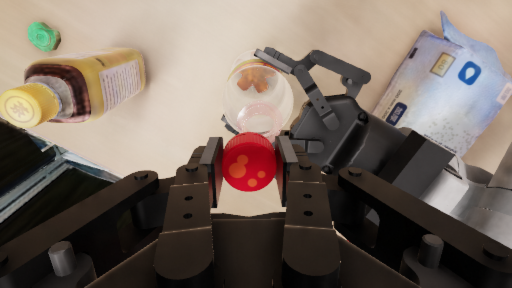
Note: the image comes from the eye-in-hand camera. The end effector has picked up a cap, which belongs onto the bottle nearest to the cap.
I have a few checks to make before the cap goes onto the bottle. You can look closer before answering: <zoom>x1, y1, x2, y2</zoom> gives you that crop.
<zoom>200, 80, 310, 190</zoom>
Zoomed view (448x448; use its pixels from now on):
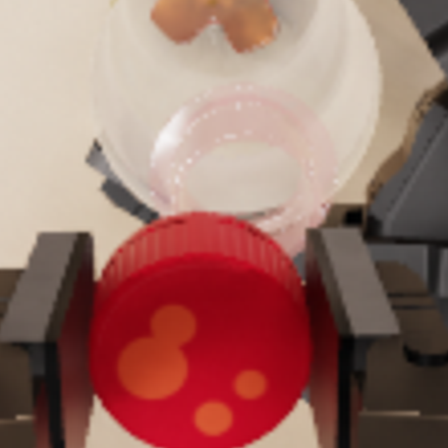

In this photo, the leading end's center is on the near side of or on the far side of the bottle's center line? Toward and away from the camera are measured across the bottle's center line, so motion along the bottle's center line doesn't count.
Far side

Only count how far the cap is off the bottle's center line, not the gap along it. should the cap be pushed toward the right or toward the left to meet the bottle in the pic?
toward the right

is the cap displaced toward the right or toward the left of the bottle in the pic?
toward the left

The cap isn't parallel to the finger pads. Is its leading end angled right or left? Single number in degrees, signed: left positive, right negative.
+1
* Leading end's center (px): (199, 310)
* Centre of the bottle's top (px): (246, 205)
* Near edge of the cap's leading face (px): (189, 211)
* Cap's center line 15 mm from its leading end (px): (201, 359)
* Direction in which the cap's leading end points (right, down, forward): [-0.04, -0.37, 0.93]
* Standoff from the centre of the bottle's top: 33 mm
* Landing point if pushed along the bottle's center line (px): (196, 226)
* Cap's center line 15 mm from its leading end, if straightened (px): (201, 360)
